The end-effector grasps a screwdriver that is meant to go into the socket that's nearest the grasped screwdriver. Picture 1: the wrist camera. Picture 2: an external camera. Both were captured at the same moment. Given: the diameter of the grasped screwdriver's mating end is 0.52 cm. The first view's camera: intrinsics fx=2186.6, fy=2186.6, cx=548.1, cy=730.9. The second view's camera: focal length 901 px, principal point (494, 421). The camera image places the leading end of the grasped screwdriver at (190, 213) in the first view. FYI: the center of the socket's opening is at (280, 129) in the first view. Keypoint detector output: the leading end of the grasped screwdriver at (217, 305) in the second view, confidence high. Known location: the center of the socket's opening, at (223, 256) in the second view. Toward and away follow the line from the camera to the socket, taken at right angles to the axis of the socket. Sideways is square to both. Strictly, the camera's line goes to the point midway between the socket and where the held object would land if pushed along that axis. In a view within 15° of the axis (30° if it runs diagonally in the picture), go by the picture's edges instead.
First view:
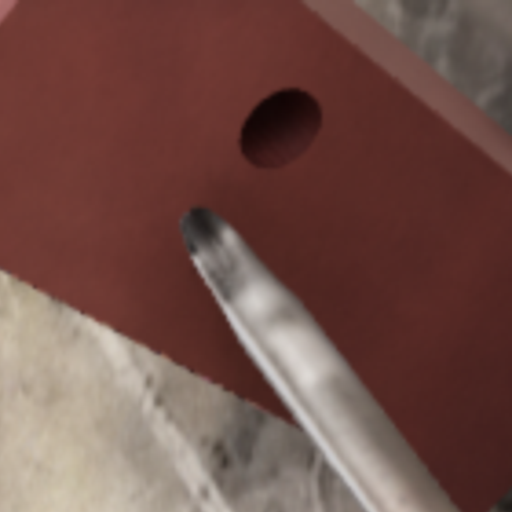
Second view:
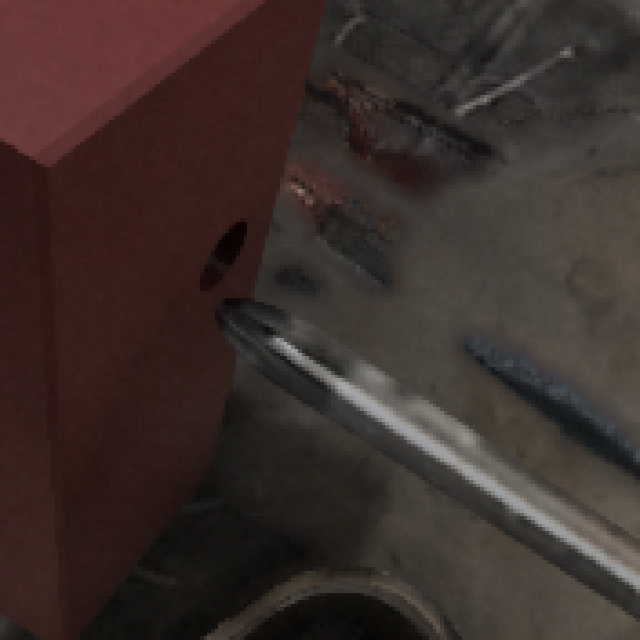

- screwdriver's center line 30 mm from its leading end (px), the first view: (384, 480)
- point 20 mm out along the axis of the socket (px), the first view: (413, 285)
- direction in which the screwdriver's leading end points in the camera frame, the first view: [-0.52, -0.72, 0.47]
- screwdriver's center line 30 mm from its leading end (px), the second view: (551, 523)
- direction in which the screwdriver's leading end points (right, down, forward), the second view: [-0.83, -0.55, -0.05]
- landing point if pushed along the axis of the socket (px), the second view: (169, 275)
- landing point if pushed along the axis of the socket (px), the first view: (164, 181)
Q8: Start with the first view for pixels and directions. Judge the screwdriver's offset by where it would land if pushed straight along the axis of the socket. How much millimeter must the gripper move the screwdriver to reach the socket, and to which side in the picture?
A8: 9 mm to the right
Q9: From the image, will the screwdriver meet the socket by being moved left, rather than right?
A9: No
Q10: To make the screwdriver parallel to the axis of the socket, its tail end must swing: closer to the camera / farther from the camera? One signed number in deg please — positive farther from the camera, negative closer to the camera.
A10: -1
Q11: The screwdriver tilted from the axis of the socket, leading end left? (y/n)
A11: no
